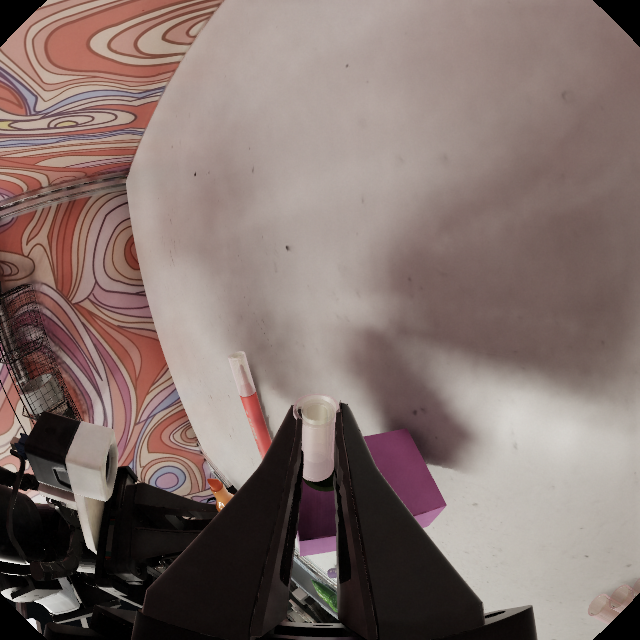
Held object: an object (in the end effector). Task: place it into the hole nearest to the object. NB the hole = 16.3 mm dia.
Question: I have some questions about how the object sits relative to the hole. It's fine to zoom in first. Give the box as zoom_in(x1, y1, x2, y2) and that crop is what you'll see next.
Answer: zoom_in(240, 380, 390, 530)
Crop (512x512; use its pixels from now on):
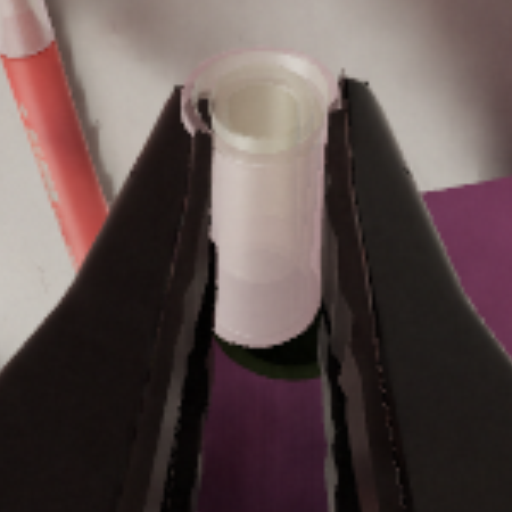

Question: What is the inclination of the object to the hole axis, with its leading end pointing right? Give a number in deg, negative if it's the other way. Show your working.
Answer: Leading end at [257, 293]
30 mm back along its center line: [260, 142]
If it were straight, that would be at [266, 133]
The difference has a component of 5.0 px left
At about 10.18 px/mm, that's 5.0 / 10.18 = 0.5 mm
Its tail end leans asin(0.5 / 30) = 1° that way, so its leading end points right
Answer: 1

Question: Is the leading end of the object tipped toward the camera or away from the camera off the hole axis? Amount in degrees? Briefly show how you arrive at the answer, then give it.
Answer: If it were straight, the object would be seen about 32° from end-on
It's seen about 30° from end-on
Its tail end leans 32 - 30 = 2° toward the camera, so its leading end points away from the camera
Answer: Away, 2°
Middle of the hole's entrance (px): [290, 309]
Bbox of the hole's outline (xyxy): [223, 257, 356, 365]
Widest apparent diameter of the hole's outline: 133 px
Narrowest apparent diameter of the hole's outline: 108 px
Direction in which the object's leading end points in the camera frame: [-0.02, 0.86, 0.52]
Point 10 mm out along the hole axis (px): [295, 266]
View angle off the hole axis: 32°

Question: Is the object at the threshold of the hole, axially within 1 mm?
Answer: No
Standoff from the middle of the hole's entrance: 3.5 mm
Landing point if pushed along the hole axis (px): [256, 307]
